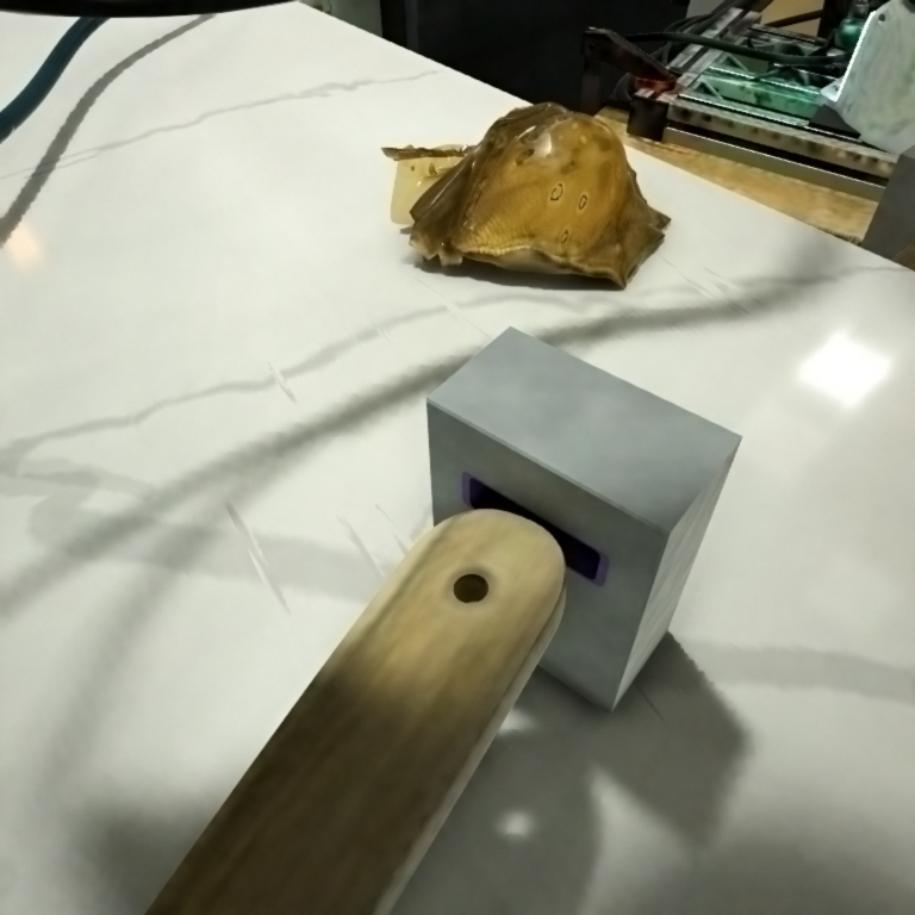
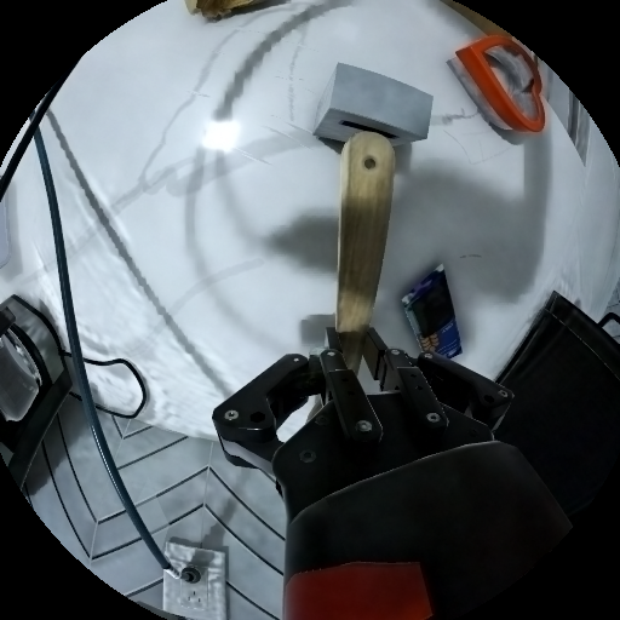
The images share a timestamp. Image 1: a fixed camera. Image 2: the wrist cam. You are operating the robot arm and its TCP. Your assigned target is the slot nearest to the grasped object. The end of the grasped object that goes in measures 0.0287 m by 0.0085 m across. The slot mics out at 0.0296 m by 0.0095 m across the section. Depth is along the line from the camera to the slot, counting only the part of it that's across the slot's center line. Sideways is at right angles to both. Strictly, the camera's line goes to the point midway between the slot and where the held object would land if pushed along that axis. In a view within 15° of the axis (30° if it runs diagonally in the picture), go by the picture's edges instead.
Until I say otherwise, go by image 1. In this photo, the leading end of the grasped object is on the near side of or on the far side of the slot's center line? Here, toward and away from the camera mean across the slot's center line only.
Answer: near side
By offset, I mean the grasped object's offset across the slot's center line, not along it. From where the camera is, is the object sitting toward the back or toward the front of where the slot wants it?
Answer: front
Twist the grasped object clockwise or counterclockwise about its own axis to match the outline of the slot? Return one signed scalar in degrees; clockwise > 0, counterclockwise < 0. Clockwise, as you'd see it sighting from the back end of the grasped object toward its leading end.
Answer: 5
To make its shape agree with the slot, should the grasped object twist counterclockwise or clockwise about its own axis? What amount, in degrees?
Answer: clockwise, 5 degrees
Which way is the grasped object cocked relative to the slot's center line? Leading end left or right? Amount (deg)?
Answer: left, 8 degrees
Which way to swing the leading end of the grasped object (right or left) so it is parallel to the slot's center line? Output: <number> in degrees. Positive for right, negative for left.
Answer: 8
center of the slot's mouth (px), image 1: (530, 528)
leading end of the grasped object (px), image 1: (522, 527)
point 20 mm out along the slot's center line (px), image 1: (466, 600)
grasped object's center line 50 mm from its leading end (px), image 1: (369, 763)
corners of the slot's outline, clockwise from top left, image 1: (469, 475), (601, 553), (594, 582), (469, 506)
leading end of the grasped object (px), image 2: (369, 132)
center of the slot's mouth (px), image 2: (369, 129)
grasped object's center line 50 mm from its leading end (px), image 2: (364, 219)
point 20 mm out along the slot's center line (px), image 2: (363, 162)
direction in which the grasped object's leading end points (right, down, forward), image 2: [0.02, -0.85, -0.52]
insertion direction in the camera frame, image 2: [0.16, -0.86, -0.49]
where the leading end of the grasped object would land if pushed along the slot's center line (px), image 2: (370, 128)
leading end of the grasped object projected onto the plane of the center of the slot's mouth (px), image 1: (530, 519)
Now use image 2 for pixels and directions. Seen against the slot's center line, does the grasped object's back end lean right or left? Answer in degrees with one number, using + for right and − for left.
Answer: 8
